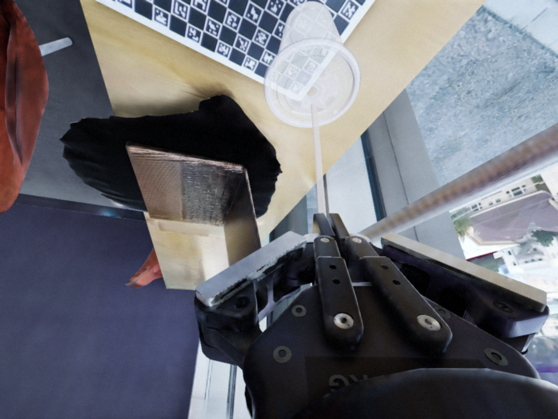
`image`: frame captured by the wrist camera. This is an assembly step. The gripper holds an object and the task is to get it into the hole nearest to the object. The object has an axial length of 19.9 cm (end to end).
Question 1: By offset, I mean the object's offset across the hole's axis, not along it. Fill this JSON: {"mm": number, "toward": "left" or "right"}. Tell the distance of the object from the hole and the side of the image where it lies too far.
{"mm": 2.9, "toward": "right"}
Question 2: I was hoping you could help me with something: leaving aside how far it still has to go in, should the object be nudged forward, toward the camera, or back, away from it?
back
